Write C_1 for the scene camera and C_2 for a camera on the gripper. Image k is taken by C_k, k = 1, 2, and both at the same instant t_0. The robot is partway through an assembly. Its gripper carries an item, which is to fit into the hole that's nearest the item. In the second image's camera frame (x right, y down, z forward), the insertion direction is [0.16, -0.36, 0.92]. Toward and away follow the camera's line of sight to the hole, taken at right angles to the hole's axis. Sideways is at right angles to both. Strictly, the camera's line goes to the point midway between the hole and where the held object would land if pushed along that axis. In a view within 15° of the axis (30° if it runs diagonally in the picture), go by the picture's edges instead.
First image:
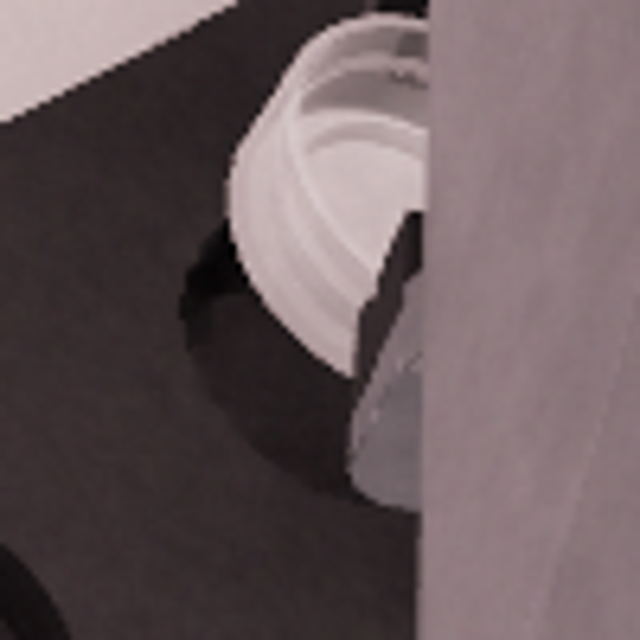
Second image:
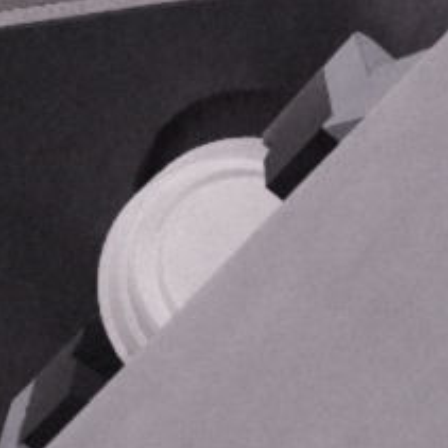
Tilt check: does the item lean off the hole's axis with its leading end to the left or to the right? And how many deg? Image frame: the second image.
0.7 deg right

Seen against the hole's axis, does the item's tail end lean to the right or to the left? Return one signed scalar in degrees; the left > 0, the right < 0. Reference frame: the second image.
0.7

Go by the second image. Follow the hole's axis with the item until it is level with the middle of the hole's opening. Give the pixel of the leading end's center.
(267, 229)

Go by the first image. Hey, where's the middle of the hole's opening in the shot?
(346, 353)

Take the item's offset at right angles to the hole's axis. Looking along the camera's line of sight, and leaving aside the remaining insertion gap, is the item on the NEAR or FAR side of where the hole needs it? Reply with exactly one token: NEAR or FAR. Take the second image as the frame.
FAR

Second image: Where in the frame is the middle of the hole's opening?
(254, 212)

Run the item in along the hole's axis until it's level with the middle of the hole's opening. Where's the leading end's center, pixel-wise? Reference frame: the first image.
(320, 339)

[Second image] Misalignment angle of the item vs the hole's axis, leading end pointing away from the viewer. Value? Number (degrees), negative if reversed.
0.8

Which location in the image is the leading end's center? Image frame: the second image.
(253, 263)

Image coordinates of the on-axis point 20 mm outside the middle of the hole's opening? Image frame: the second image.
(230, 267)

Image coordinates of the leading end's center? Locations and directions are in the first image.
(388, 255)

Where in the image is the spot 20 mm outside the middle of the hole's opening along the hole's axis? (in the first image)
(458, 217)

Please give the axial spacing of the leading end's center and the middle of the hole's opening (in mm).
13

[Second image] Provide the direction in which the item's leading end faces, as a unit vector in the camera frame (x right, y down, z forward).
[0.16, -0.34, 0.93]

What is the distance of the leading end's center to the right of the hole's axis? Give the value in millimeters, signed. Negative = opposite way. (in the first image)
-3
